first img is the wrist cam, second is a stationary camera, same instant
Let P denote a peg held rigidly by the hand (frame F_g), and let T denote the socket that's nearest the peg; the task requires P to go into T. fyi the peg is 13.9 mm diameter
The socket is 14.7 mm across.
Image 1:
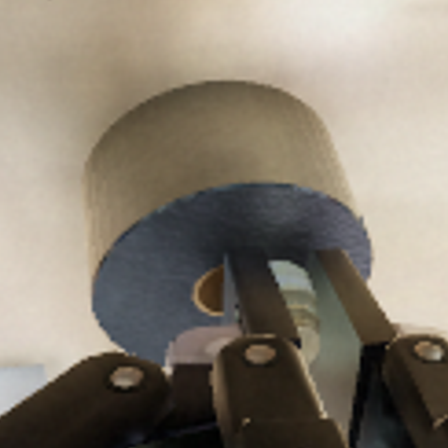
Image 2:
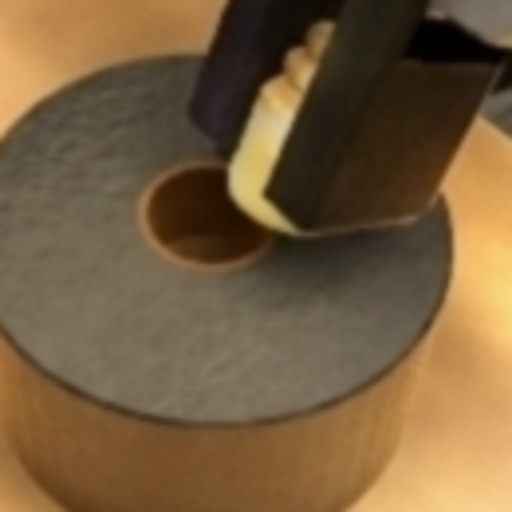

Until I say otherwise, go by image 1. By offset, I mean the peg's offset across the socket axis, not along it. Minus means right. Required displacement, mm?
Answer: 7.8 mm

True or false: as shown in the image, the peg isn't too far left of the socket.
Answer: True

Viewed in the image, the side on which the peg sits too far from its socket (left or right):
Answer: Right

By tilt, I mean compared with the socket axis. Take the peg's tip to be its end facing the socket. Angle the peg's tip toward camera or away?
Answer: toward

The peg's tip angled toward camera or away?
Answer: away

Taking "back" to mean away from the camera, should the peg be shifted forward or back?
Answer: back
